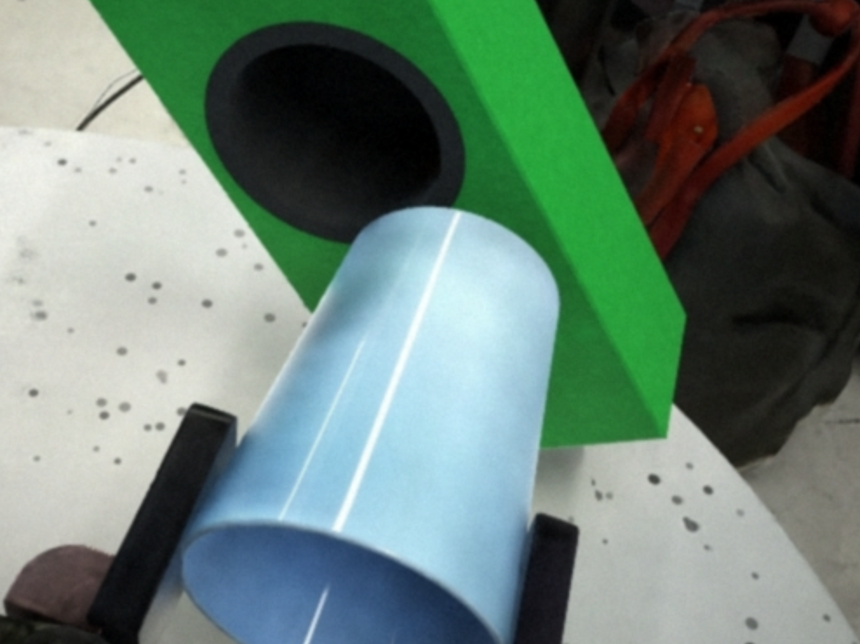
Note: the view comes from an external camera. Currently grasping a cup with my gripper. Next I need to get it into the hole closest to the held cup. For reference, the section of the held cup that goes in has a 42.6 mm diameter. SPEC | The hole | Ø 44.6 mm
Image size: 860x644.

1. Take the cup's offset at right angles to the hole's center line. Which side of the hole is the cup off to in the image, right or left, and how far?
Right, 32 mm

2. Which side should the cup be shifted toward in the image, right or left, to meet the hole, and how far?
Left, 32 mm

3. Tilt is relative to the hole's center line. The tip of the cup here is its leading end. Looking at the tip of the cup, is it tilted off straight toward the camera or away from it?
Toward

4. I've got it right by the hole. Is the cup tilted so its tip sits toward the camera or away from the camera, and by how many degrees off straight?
Tip toward the camera, 2°
